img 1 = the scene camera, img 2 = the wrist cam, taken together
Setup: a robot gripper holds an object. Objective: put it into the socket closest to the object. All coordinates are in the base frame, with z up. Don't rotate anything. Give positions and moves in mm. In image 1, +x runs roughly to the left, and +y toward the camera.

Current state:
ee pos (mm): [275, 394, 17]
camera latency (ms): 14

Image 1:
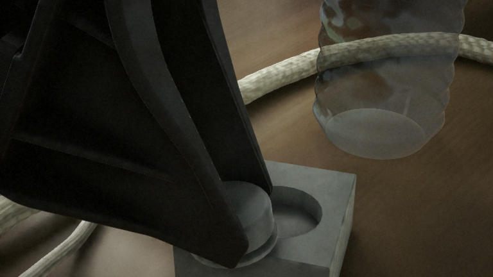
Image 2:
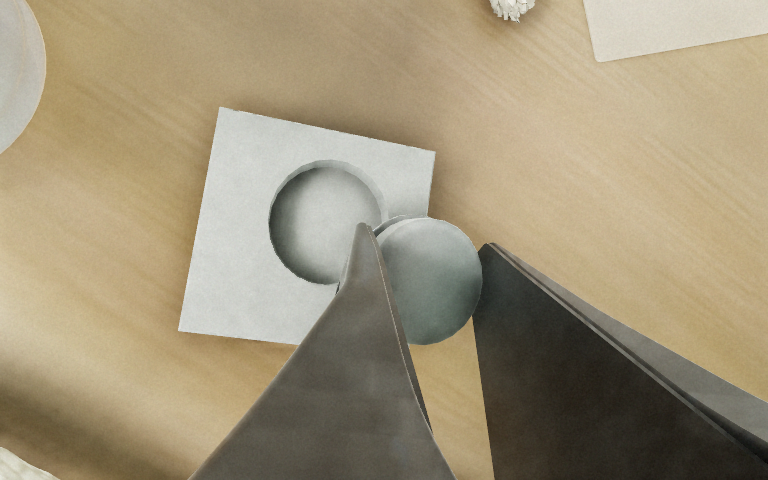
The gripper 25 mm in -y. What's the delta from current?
[0, -25, 0]

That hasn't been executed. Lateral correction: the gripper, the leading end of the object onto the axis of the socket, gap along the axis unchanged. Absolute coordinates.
[261, 374, 17]
